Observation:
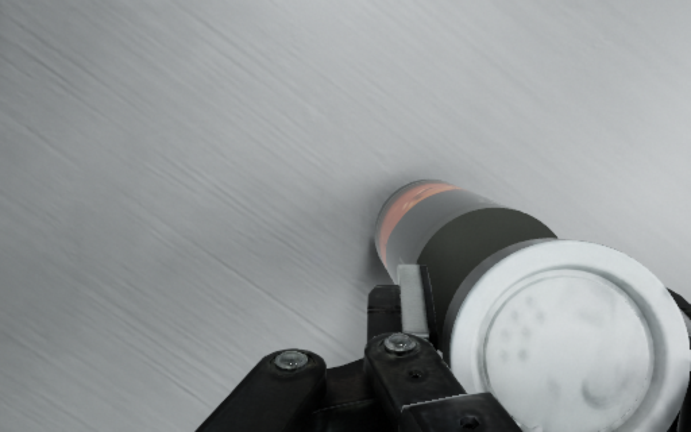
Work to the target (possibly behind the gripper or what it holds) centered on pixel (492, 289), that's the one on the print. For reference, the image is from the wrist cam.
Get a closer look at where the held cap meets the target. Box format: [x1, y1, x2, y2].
[331, 72, 691, 432]
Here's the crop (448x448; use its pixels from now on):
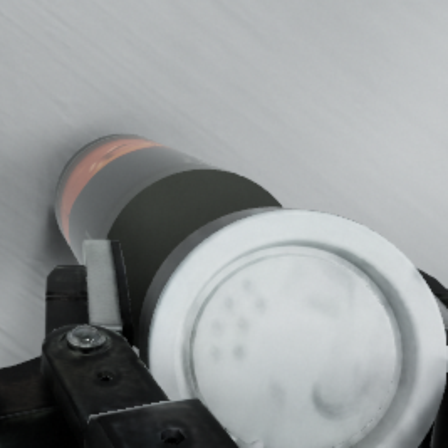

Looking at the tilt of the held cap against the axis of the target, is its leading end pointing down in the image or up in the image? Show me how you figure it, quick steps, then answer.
Leading end at [272, 340]
10 mm back along its center line: [291, 354]
If it were straight, that would be at [298, 364]
The difference has a component of 9.5 px up in the image
At about 6.91 px/mm, that's 9.5 / 6.91 = 1.4 mm
Its rear end leans asin(1.4 / 10) = 8° that way, so its leading end points down in the image
Answer: down

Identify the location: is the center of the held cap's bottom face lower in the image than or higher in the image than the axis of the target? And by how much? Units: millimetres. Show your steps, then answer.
Leading end at [272, 340], target at [201, 270]
Gap along the axis ≈ 39.9 mm
Pushed straight on, it lands at [200, 273]
Its miss has a component of 2.6 px down in the image
Scale that way ≈ 4.95 px/mm
Offset = 2.6 / 4.95 = 0.5 mm
Answer: lower, 0.5 mm

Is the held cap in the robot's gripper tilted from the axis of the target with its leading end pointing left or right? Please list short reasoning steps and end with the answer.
Leading end at [272, 340]
10 mm back along its center line: [291, 354]
If it were straight, that would be at [298, 364]
The difference has a component of 6.6 px left
At about 7.05 px/mm, that's 6.6 / 7.05 = 0.9 mm
Its rear end leans asin(0.9 / 10) = 5° that way, so its leading end points right
Answer: right

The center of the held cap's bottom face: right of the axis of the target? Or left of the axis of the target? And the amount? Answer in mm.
left, 0.1 mm
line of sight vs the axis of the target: 21°
